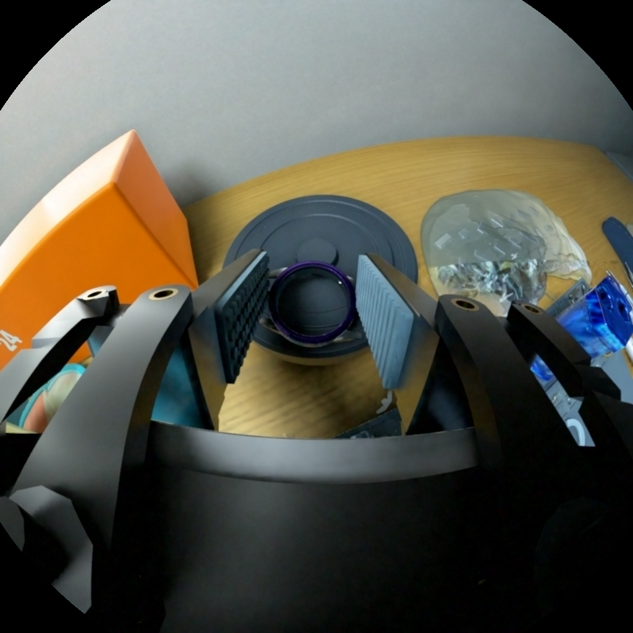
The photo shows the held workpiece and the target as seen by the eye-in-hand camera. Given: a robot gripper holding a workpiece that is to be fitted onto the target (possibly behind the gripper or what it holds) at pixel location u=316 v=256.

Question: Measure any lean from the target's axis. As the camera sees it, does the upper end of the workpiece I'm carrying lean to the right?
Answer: Yes
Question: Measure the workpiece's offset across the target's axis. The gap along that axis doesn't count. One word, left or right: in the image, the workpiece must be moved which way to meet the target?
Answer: right
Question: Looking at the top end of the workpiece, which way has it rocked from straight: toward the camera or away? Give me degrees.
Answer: Toward the camera, 10°
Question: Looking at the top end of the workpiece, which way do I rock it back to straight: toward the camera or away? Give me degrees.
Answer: Away from the camera, 10°
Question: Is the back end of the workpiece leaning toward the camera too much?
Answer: Yes
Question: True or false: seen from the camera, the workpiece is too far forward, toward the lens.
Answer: True
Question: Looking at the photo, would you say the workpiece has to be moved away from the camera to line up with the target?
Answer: Yes
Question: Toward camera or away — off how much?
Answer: 33.7 mm toward the camera.
